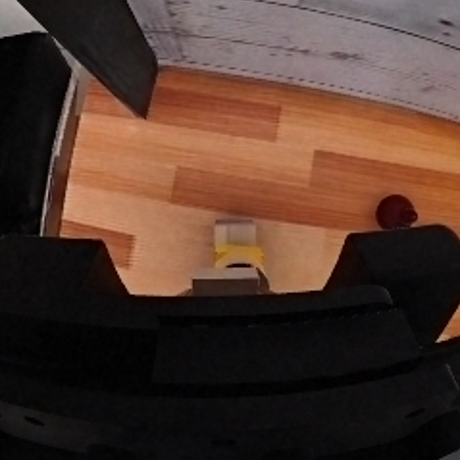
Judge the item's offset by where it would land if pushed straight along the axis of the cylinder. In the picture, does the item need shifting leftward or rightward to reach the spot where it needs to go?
It needs shifting rightward.
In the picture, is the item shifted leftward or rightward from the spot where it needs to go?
It's shifted leftward.
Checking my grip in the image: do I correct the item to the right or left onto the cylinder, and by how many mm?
Right, 7.3 mm
